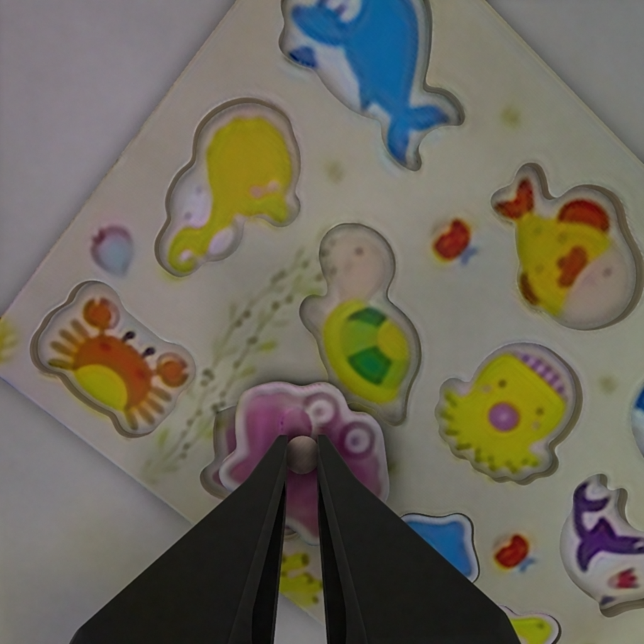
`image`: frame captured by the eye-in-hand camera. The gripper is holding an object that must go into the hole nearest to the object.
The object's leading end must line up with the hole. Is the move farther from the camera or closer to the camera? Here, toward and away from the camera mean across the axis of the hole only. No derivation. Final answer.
Farther
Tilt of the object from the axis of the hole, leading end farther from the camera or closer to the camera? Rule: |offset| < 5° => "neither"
Farther
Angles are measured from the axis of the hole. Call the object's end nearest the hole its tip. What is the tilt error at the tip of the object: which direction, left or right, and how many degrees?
Left, 2.1°
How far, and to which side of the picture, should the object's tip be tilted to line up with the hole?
2.1° to the right
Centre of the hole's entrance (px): (279, 468)
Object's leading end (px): (307, 453)
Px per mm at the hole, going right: 2.4
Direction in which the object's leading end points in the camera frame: [-0.08, 0.05, 1.00]
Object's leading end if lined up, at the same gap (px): (276, 482)
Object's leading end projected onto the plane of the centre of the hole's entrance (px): (308, 440)
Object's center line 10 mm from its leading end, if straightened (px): (306, 468)
